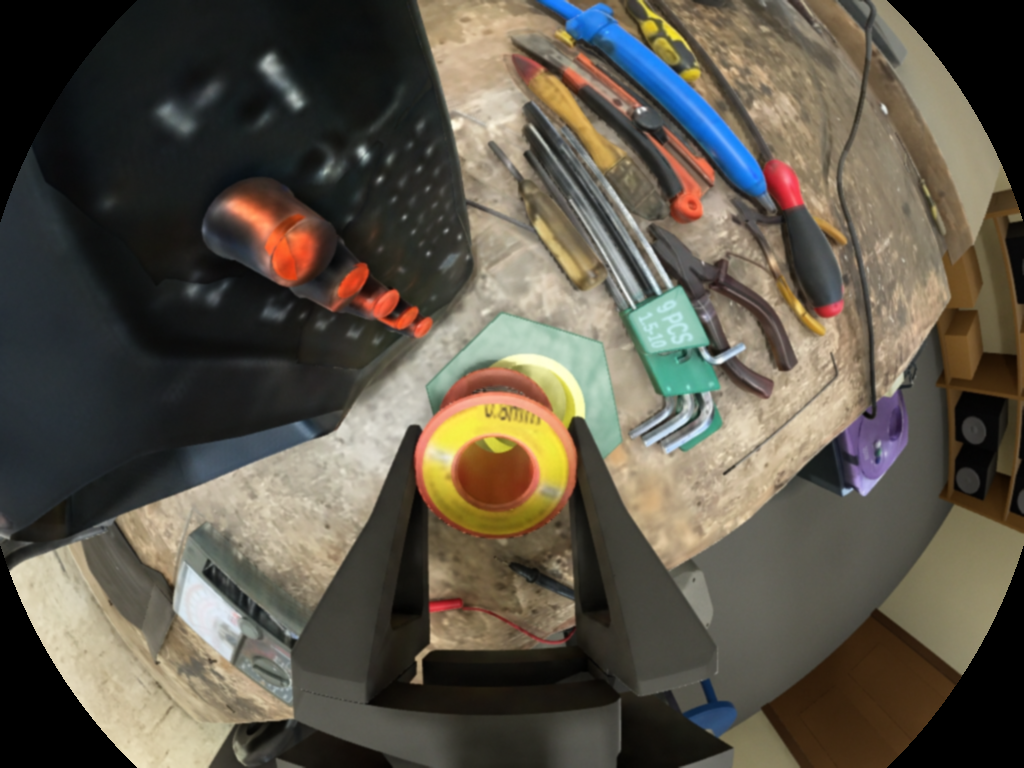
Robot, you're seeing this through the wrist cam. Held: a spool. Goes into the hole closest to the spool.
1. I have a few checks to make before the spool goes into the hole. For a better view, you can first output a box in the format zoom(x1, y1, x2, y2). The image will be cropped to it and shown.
zoom(390, 270, 640, 520)
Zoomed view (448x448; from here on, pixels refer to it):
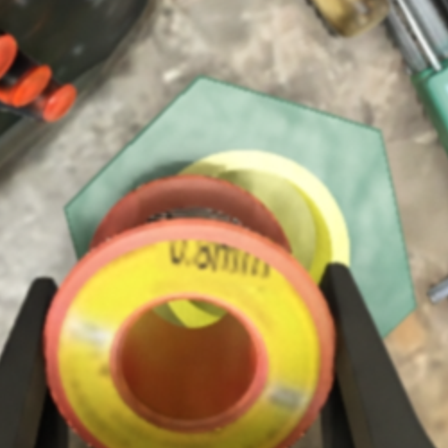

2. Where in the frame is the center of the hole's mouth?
[245, 260]

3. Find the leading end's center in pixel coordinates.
[191, 279]

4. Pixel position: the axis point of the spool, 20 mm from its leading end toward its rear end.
[188, 311]

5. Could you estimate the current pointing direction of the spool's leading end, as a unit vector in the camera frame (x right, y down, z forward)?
[-0.02, -0.20, 0.98]

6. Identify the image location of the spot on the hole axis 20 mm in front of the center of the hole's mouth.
[250, 276]

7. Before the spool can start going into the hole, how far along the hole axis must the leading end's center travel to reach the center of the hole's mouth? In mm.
Hard to tell from nearly end-on: roughly 25 to 43 mm. A side view would settle it.

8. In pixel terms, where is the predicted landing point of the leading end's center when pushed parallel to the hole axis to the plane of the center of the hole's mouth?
[192, 255]

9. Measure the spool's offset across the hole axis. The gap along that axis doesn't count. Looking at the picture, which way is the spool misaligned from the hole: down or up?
Up

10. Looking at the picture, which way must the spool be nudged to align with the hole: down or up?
Down

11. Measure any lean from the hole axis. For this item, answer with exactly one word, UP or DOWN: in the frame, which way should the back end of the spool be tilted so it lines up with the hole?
UP

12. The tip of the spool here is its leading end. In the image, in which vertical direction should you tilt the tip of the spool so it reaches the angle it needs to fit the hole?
Down

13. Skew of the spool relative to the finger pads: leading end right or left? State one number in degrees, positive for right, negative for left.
+0.8

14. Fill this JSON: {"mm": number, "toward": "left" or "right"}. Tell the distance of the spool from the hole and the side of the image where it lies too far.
{"mm": 13.8, "toward": "left"}

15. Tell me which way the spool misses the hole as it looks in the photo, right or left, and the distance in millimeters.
Left, 13.8 millimeters
